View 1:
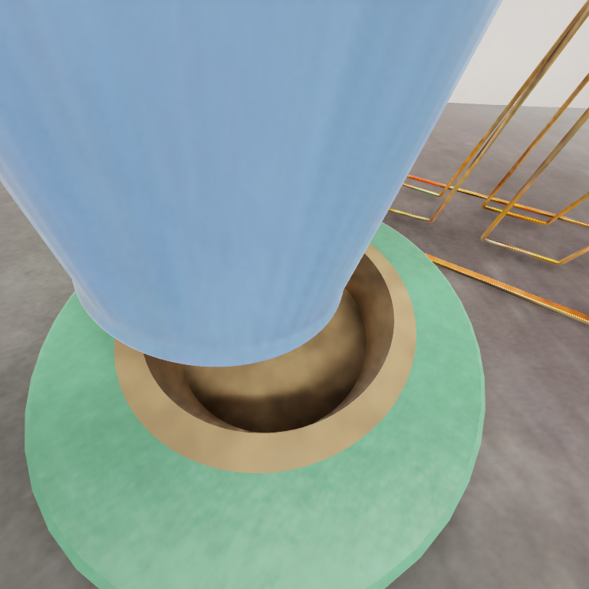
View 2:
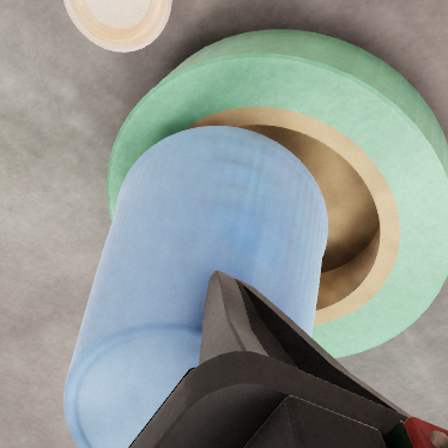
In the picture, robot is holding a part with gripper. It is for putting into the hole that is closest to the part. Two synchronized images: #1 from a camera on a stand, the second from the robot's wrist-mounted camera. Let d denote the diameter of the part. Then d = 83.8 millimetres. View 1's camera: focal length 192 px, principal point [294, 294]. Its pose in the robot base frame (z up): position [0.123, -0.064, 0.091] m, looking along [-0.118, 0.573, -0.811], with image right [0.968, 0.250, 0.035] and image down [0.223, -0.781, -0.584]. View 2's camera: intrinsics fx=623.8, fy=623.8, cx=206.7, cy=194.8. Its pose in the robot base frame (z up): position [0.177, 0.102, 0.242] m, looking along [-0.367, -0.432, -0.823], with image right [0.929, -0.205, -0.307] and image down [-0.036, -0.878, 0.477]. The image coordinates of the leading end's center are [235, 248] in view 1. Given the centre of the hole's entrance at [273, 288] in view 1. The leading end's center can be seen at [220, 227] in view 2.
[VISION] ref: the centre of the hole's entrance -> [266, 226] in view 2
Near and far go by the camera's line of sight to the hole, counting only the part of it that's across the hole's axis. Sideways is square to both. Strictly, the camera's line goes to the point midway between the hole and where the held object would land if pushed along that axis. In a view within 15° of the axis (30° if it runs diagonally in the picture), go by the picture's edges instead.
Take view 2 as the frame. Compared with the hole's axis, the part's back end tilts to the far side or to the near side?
Near side
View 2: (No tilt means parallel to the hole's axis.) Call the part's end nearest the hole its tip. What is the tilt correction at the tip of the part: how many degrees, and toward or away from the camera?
11° toward the camera
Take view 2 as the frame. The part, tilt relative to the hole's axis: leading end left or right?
Left
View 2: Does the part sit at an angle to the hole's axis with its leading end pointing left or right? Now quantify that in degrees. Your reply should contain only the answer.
Left, 8 deg
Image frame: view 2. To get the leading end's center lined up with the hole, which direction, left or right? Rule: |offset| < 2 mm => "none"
Right
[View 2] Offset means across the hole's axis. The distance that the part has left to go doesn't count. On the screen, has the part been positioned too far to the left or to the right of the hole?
It has been positioned too far to the left.
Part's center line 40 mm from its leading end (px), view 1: [239, 96]
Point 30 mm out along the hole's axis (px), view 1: [266, 214]
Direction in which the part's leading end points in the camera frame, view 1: [-0.26, 0.58, 0.77]
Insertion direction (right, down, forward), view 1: [-0.04, 0.58, 0.81]
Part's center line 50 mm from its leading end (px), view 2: [204, 294]
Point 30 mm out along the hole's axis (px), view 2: [248, 269]
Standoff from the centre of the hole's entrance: 10.0 mm
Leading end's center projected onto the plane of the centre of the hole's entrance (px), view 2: [227, 214]
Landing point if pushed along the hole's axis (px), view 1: [240, 267]
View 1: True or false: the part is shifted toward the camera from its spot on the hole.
False
